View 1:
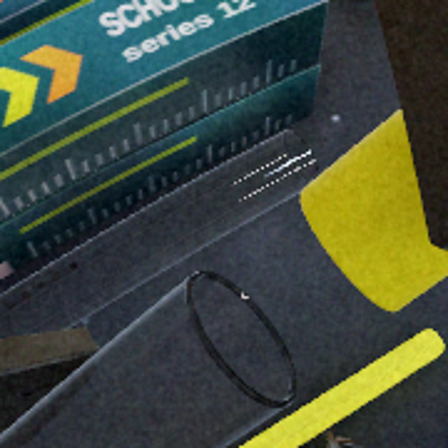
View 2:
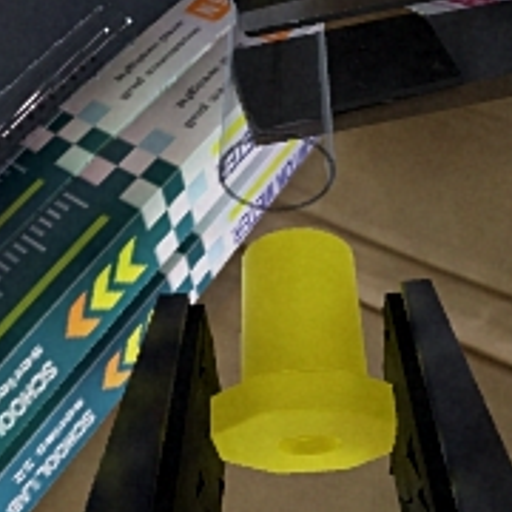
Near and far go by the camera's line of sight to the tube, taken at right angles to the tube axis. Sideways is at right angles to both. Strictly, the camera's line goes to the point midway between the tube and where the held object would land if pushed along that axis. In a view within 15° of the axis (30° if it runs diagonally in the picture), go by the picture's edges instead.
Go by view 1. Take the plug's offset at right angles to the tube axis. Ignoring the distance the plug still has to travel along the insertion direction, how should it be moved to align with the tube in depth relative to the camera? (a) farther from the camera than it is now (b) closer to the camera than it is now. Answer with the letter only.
a

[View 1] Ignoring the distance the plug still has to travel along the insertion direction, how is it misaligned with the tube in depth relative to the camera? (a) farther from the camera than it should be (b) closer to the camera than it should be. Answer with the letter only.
b

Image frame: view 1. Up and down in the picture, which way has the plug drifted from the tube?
Up
